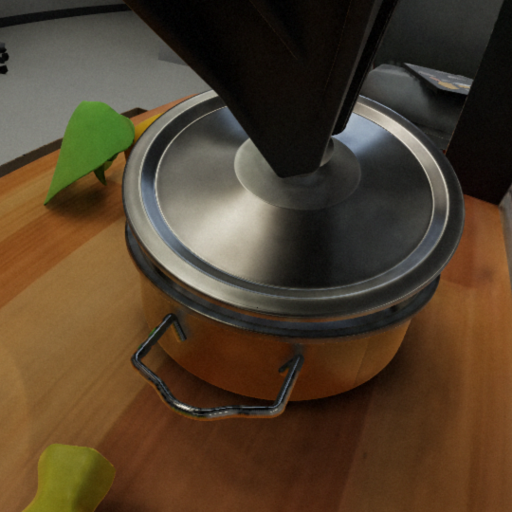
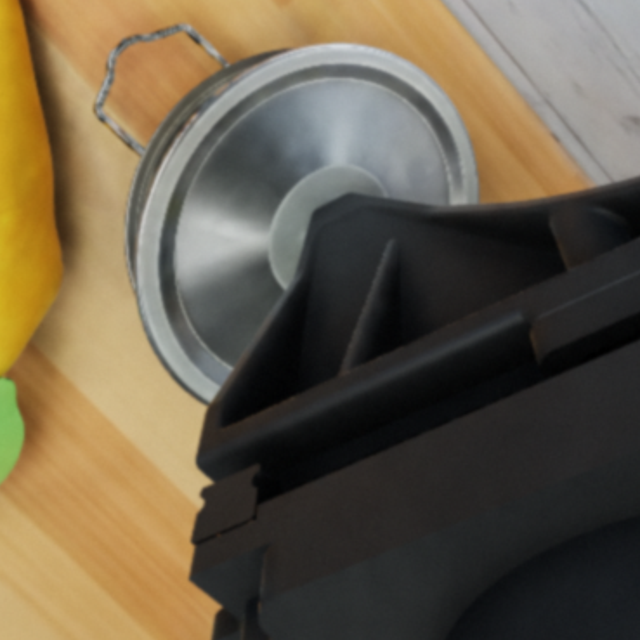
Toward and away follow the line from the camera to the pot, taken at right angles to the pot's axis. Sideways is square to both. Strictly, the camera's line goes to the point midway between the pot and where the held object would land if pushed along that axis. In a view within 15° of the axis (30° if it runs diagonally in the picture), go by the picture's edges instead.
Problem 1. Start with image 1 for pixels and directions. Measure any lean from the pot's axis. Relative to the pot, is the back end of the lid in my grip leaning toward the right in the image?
No
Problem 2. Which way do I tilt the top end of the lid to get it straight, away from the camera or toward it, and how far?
Away from the camera, 17 degrees
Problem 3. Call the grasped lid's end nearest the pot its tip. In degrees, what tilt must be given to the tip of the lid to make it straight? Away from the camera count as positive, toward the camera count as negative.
-17°
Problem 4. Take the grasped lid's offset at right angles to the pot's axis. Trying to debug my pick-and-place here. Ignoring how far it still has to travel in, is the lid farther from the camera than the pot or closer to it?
Closer
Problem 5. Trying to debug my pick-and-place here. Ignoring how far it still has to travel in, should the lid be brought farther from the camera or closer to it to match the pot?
Farther
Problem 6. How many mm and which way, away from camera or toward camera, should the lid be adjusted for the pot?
1.6 mm away from the camera.
